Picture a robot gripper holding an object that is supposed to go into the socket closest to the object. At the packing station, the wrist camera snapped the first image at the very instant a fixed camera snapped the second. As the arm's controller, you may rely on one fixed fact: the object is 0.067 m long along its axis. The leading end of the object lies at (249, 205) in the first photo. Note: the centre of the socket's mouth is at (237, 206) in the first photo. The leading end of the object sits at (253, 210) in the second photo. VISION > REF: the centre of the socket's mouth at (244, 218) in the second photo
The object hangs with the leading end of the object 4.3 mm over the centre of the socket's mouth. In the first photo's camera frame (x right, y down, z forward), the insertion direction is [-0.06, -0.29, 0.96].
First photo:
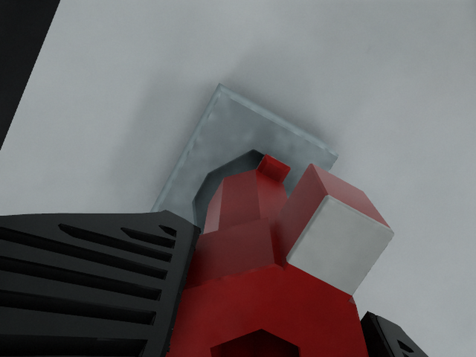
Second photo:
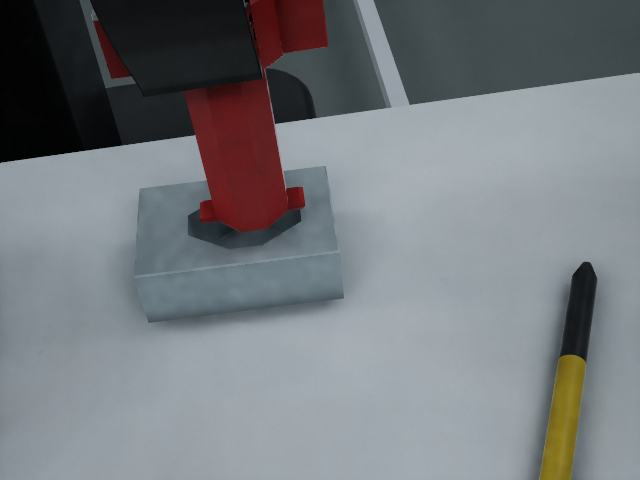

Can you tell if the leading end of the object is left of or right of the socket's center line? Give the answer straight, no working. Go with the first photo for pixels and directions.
Right
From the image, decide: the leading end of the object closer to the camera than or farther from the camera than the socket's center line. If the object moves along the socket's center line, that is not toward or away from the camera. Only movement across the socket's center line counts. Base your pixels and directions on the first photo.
Closer
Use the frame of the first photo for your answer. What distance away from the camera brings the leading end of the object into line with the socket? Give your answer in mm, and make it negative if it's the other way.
1
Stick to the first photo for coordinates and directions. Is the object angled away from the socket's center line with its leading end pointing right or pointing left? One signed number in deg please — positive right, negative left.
4
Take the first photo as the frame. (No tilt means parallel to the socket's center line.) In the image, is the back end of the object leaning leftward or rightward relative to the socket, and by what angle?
Leftward, 4°
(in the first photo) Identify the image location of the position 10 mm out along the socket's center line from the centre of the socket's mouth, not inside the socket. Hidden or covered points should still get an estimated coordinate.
(239, 219)
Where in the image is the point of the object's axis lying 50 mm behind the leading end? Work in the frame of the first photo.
(255, 305)
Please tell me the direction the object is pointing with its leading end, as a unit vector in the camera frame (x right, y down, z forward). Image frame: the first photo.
[0.00, -0.29, 0.96]
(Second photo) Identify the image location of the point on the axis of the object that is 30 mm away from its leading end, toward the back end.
(234, 121)
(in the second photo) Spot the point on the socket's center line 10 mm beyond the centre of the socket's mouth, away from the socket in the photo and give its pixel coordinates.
(239, 192)
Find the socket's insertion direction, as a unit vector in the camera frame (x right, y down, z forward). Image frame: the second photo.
[0.07, 0.70, 0.71]
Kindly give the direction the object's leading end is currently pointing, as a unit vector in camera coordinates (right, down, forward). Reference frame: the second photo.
[0.11, 0.73, 0.67]
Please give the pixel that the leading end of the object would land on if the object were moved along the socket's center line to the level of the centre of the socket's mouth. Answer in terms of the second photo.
(255, 221)
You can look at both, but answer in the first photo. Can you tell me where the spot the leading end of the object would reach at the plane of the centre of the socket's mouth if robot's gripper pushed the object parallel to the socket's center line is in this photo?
(248, 199)
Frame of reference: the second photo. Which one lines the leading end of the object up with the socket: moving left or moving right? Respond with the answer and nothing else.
Left
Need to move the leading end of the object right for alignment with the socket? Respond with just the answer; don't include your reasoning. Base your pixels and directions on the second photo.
No
